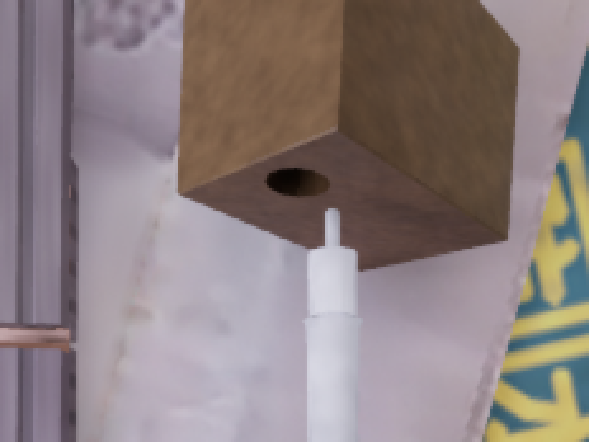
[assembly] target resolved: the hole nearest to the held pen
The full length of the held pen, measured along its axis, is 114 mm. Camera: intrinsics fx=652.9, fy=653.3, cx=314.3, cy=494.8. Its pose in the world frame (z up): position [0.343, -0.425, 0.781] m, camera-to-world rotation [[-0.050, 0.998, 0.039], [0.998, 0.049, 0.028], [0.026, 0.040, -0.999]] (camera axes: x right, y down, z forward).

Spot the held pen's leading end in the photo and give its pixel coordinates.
(332, 208)

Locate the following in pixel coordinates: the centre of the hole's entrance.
(297, 183)

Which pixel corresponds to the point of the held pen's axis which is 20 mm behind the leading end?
(332, 314)

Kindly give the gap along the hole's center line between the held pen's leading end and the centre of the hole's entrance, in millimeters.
3.7 mm

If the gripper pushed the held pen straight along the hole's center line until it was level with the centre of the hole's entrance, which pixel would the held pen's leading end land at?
(333, 188)

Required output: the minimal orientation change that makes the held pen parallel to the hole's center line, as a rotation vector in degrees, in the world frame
[0, -4, -4]

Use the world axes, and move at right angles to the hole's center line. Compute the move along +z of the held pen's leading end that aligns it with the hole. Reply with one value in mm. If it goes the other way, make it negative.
+1.5

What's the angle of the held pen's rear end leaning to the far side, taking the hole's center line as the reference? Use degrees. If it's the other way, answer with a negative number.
+4

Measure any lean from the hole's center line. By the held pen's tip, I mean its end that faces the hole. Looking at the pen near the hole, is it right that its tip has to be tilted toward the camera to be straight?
No

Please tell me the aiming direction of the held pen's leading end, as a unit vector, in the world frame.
[-1.00, -0.06, 0.08]

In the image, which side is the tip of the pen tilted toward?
Left

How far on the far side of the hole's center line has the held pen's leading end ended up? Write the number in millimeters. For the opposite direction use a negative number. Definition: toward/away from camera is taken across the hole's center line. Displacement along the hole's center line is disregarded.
+1.5

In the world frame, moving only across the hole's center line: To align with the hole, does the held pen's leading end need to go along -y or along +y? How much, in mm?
-y, 6.9 mm

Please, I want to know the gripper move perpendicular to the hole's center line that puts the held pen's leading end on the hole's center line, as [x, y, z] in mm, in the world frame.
[0.0, -6.9, 1.5]
